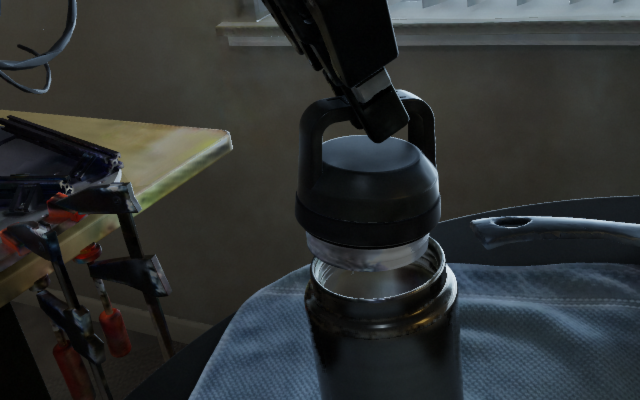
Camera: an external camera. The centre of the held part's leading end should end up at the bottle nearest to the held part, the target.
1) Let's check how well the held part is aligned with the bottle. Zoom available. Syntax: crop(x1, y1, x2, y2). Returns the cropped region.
crop(190, 50, 470, 330)
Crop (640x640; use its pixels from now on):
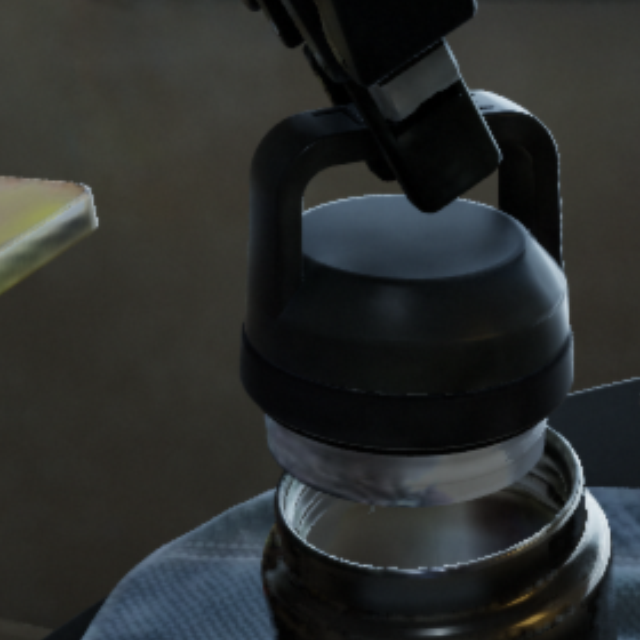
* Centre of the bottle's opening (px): (426, 479)
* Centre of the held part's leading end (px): (405, 435)
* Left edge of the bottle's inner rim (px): (280, 496)
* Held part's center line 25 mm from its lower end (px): (405, 342)
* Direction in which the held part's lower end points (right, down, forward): [0.02, 0.90, 0.43]
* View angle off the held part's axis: 61°
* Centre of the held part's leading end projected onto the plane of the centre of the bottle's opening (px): (407, 455)
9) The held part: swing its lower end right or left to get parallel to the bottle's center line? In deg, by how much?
7° right
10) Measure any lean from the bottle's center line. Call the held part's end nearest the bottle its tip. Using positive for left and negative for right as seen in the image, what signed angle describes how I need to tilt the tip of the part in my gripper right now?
-7°
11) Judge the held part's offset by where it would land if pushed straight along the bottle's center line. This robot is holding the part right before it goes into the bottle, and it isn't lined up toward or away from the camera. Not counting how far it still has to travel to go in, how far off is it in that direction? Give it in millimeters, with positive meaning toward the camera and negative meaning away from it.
-12 mm
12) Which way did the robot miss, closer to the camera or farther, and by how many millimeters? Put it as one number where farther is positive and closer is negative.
+12 mm
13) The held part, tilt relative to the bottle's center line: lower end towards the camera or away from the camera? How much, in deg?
2° towards
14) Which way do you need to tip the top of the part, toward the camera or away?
toward
